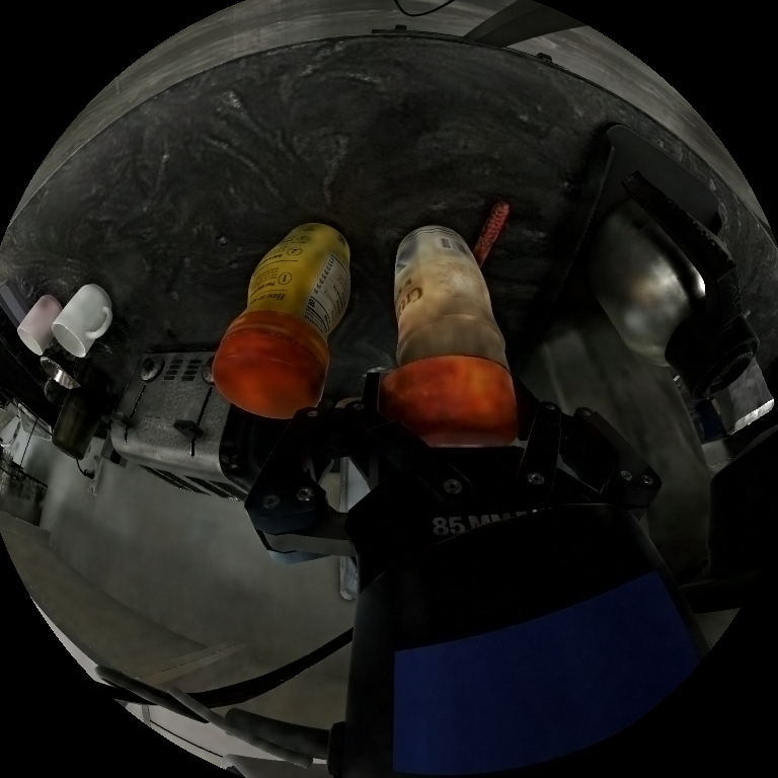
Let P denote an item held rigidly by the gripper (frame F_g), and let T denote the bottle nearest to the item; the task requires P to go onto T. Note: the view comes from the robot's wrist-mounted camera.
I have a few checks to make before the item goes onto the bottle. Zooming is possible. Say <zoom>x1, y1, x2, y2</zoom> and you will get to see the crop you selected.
<zoom>300, 230, 590, 520</zoom>
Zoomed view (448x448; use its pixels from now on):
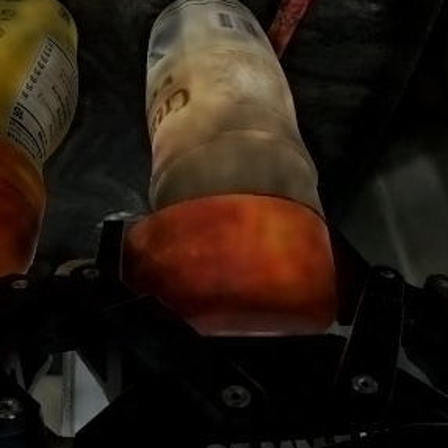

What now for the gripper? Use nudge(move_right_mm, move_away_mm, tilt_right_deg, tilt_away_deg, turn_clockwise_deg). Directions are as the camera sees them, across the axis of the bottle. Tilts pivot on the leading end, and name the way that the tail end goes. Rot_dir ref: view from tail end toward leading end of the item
nudge(6.8, 13.3, 2, -7, 0)
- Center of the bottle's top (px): [242, 251]
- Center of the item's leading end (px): [225, 251]
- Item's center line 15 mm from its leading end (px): [227, 289]
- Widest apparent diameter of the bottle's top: 174 px
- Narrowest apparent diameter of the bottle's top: 96 px
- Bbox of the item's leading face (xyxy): [120, 193, 327, 288]
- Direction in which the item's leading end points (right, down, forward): [0.02, -0.89, 0.45]
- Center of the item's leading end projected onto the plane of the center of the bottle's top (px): [223, 234]
